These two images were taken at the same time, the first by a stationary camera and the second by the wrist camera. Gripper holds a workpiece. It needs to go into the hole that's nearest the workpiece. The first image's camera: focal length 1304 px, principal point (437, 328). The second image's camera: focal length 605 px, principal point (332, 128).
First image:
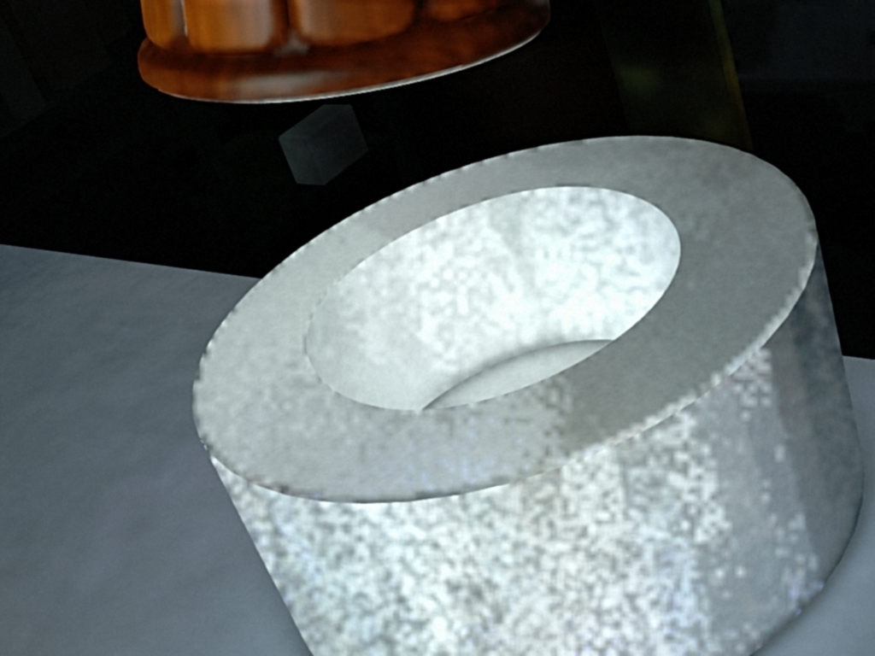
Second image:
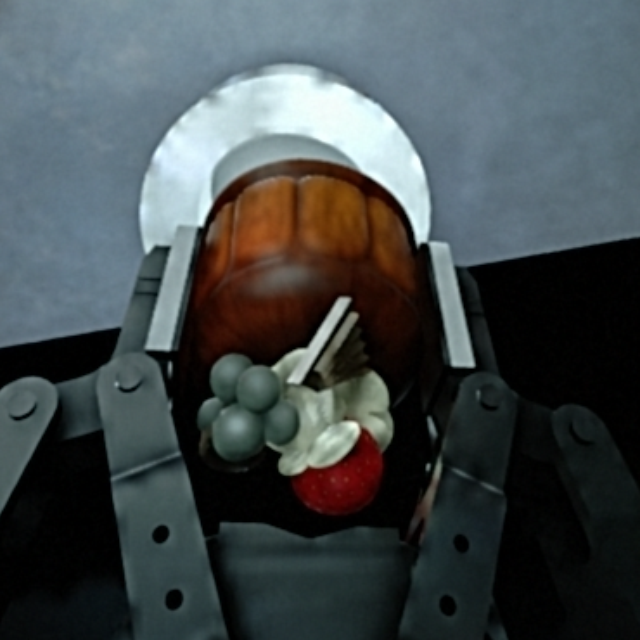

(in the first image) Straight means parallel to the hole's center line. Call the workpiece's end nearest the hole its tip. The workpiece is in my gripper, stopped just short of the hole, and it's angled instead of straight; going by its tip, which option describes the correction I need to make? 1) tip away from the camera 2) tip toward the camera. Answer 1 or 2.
1

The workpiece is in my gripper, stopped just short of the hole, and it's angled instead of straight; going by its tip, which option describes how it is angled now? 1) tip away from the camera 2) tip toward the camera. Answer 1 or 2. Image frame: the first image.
2

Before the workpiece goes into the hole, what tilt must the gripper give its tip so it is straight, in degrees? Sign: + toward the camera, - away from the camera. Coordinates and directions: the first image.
-4°

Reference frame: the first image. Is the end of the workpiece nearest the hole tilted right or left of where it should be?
left

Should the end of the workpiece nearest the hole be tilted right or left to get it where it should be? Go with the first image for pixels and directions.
right

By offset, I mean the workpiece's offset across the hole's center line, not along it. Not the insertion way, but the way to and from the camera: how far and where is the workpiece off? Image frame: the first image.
2.3 mm too far from the camera

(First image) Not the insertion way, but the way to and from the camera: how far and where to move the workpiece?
2.3 mm closer to the camera

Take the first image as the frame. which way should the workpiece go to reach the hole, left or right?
right
